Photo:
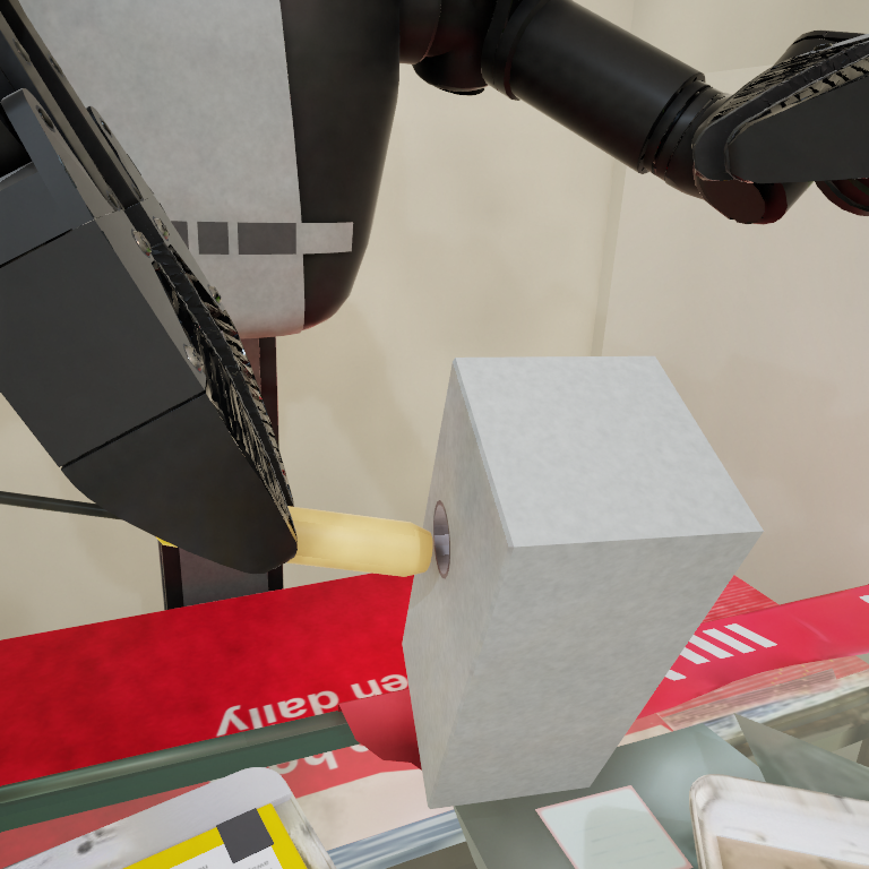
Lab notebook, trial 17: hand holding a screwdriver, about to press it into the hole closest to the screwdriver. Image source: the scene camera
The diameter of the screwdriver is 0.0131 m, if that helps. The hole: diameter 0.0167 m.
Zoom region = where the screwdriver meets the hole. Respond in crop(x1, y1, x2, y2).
crop(270, 470, 480, 680)
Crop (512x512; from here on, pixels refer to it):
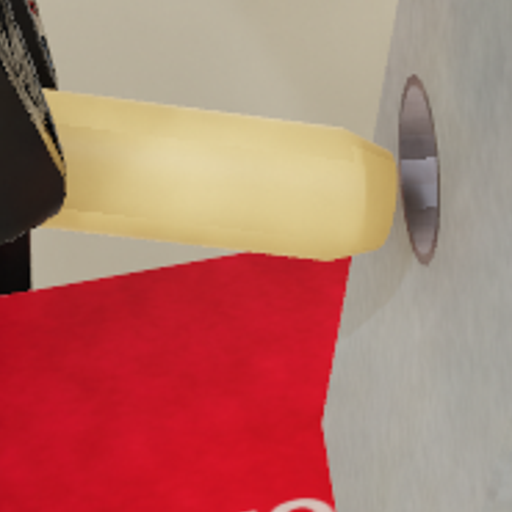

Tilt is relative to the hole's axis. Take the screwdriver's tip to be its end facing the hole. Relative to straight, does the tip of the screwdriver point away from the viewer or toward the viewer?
away

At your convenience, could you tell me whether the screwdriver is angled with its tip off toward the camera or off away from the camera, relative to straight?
Away

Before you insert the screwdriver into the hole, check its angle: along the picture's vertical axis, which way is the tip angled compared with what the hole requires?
Down

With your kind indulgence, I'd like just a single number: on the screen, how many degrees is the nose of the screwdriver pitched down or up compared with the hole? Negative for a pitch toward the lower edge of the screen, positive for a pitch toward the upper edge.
-10°

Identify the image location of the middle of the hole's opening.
(418, 169)

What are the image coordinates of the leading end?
(380, 199)

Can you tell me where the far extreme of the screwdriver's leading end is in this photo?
(364, 199)

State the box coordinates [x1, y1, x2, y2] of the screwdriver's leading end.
[363, 145, 398, 254]

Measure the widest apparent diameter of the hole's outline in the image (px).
167

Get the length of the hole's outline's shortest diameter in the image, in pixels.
35

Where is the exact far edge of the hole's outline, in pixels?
(401, 171)

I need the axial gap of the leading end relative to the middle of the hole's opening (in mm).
3.8
